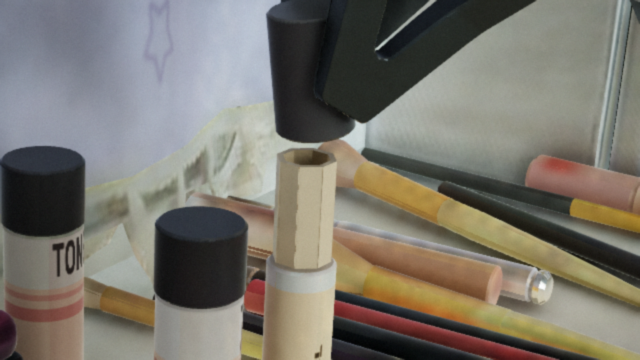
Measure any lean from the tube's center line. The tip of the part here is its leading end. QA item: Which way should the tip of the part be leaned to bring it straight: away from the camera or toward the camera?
The tip should be leaned 3° toward the camera.
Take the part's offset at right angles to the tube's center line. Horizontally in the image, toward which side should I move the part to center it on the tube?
The left.
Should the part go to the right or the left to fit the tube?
It should go to the left.
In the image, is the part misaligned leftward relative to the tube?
No
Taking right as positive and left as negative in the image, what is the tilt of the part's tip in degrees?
7°
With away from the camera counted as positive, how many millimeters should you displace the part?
-1 mm
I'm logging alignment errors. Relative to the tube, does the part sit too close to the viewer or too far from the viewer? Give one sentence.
It sits too far from the viewer.
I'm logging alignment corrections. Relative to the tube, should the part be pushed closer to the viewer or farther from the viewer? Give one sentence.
It should be pushed closer to the viewer.
